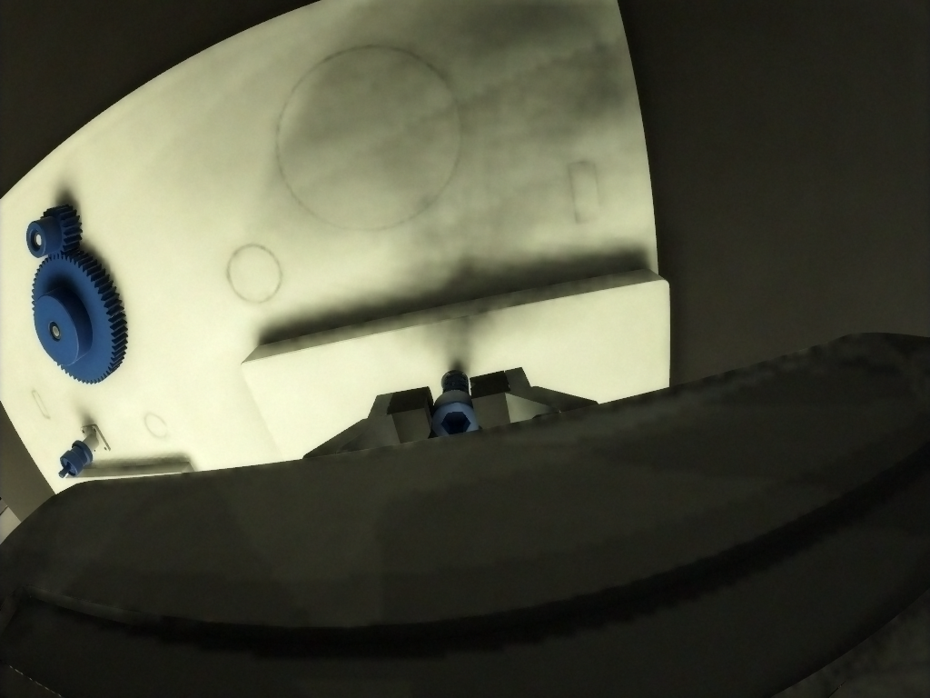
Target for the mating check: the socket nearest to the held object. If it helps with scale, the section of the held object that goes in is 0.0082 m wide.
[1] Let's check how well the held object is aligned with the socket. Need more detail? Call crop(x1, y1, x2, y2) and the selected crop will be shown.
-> crop(410, 350, 530, 470)
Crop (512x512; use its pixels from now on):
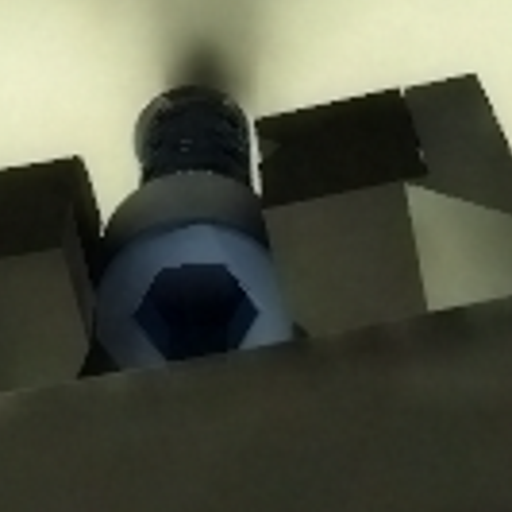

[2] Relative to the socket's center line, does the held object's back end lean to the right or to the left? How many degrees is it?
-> 0°

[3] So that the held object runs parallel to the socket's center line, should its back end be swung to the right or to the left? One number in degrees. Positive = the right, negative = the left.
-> 0

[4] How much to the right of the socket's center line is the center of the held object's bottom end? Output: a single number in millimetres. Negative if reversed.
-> 0.3

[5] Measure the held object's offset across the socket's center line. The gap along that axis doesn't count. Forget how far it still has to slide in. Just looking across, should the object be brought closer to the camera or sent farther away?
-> farther away

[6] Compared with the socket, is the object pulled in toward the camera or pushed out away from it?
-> Pulled in

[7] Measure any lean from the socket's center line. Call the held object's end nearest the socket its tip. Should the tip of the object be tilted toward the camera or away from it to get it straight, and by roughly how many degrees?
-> Toward the camera, 7°

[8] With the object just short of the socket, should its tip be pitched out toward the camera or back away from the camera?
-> Out toward the camera

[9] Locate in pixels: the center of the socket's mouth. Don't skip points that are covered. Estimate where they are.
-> [192, 140]

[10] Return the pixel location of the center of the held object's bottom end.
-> [196, 143]

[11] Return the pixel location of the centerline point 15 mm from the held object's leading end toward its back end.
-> [194, 226]

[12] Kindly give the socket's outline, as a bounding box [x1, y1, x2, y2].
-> [134, 88, 250, 190]

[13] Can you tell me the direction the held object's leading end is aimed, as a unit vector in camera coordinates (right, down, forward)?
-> [-0.01, -0.30, 0.95]

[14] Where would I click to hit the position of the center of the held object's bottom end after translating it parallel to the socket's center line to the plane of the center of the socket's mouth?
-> [196, 120]

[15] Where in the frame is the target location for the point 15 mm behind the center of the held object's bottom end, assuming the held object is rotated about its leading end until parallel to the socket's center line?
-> [194, 251]
